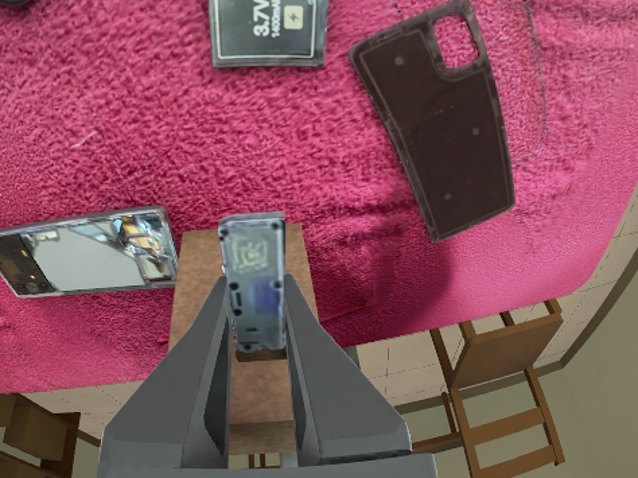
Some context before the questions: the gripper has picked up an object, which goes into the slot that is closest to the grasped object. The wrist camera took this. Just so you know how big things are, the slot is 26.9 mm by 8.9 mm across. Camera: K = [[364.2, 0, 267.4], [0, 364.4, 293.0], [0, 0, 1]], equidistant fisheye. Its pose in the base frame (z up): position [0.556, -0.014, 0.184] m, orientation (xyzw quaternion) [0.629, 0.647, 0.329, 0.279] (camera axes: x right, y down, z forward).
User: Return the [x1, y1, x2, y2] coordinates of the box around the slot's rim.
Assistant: [234, 343, 291, 362]

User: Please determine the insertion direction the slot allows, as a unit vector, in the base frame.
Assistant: [1.00, 0.08, 0.00]

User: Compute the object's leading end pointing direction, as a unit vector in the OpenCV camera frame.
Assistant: [0.04, 0.74, 0.67]

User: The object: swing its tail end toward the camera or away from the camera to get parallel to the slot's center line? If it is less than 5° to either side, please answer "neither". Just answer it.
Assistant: toward

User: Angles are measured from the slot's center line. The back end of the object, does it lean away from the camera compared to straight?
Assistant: Yes

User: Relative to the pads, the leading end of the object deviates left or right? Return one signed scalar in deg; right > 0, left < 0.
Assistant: +1

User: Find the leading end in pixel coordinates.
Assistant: [260, 348]

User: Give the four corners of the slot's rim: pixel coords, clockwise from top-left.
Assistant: [234, 346], [289, 343], [291, 358], [235, 362]

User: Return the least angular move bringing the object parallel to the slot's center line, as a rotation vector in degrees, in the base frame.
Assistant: [-1, 9, 0]

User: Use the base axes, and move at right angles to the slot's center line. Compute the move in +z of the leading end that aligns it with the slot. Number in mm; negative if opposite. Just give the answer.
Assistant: -6.8

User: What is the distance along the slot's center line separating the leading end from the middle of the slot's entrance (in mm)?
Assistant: 15.9

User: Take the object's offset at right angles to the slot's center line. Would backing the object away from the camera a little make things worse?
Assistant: No

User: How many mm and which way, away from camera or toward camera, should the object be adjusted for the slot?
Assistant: 6.8 mm away from the camera.

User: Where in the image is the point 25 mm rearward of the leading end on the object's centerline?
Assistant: [257, 308]

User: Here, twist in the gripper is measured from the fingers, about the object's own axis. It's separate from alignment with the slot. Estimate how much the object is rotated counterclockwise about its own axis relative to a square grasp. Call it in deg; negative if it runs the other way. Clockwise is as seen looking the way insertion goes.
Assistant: 0

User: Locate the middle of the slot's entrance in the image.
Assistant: [262, 352]

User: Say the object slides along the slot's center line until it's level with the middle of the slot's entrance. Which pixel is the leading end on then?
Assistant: [262, 365]

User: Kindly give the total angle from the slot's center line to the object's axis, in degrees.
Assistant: 9
